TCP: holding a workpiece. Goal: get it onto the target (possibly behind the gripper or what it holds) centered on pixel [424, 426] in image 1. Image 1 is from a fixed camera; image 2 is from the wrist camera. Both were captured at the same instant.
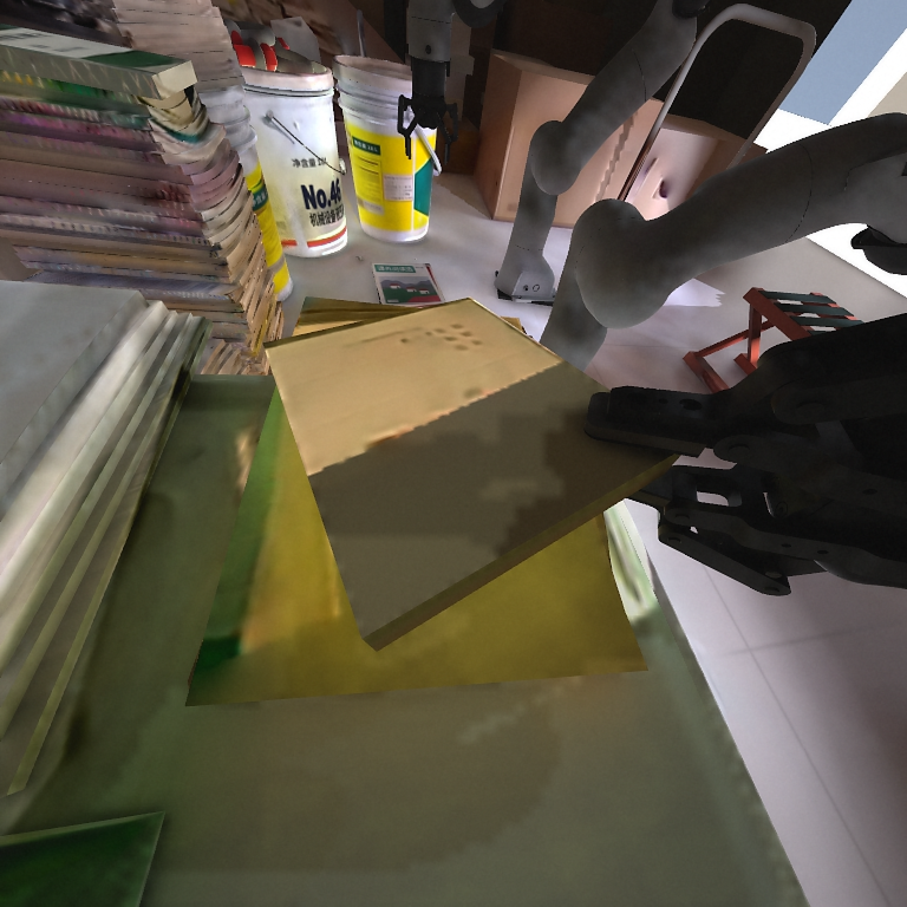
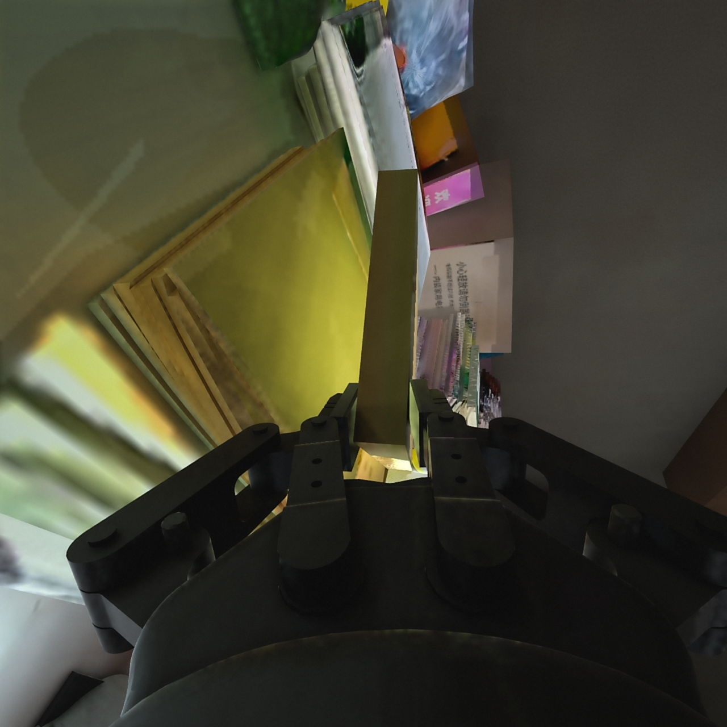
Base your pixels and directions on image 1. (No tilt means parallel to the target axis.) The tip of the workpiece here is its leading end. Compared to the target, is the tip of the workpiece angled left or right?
Right.

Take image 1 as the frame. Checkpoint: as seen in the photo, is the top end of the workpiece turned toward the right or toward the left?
left

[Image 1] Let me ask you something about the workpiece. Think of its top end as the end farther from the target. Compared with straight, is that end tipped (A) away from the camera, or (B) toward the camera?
A

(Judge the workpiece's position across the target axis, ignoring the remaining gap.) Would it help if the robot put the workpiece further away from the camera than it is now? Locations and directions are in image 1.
Yes

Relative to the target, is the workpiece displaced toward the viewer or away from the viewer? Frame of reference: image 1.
Toward the viewer

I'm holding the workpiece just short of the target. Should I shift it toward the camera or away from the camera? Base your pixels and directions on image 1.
I should shift it away from the camera.

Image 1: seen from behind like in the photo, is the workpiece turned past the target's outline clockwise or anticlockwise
anticlockwise

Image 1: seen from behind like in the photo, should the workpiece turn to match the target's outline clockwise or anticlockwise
clockwise

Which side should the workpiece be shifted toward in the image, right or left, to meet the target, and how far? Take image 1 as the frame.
Left, 8.1 mm

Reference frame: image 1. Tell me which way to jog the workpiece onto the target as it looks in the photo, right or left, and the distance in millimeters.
Left, 8.1 millimeters

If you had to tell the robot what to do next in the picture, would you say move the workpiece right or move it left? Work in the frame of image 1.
I'd say move it left.
